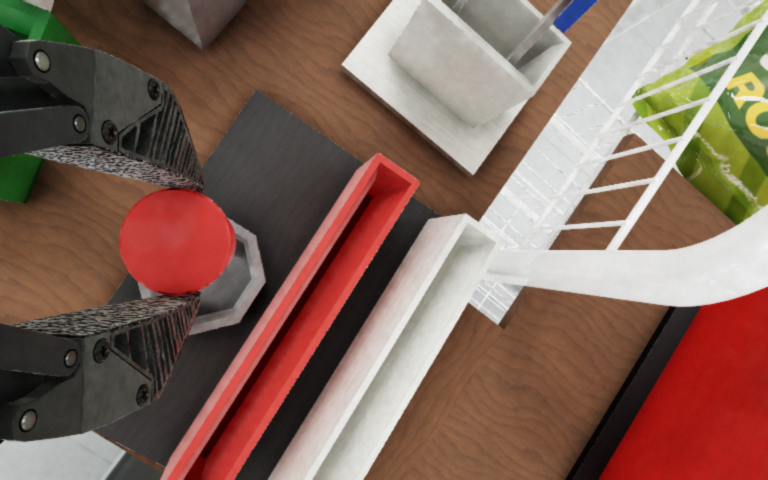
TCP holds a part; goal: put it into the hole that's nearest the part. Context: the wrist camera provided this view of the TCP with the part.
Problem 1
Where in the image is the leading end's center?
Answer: (198, 242)
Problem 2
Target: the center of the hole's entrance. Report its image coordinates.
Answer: (201, 271)
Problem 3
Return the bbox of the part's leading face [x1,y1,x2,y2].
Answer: [160, 205, 236, 279]
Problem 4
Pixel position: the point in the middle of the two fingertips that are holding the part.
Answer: (193, 241)
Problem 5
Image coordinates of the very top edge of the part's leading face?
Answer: (198, 204)
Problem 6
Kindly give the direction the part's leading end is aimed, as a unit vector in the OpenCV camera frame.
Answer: [-0.10, 0.01, 0.99]
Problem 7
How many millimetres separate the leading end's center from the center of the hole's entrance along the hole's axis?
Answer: Can't tell exactly when looking along the axis: about 7 to 33 mm. A look from the side would help.
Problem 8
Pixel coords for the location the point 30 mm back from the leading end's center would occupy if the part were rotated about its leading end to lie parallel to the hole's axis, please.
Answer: (188, 241)
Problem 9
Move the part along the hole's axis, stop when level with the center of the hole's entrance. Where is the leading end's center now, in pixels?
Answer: (201, 242)
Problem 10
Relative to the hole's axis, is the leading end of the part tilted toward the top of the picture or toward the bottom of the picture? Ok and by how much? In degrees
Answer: 0°
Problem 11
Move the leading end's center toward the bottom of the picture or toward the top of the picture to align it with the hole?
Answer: Down
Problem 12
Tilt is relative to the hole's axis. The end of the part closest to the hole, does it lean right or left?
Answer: It leans right.
